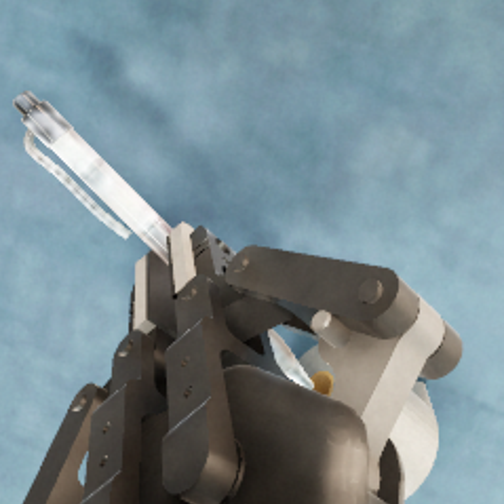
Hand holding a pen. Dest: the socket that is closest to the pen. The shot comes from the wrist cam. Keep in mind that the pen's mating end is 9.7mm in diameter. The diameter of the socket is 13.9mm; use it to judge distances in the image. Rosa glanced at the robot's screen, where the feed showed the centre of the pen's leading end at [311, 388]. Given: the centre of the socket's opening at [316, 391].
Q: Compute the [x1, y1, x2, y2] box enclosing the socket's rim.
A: [301, 373, 330, 408]

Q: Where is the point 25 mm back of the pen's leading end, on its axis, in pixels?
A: [265, 341]

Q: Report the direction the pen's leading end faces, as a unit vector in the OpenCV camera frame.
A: [0.67, 0.72, 0.18]

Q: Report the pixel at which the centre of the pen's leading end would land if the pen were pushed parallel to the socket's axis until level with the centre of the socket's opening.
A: [315, 391]

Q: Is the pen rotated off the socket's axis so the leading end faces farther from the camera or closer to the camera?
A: Closer

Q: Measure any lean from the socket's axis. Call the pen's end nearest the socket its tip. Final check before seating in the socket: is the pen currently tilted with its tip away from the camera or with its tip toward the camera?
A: It is tilted with its tip 11° toward the camera.

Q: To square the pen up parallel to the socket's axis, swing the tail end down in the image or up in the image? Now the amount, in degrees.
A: 6° down

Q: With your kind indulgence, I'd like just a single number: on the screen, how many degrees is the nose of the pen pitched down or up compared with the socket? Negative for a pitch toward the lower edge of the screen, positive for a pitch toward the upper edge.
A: -6°
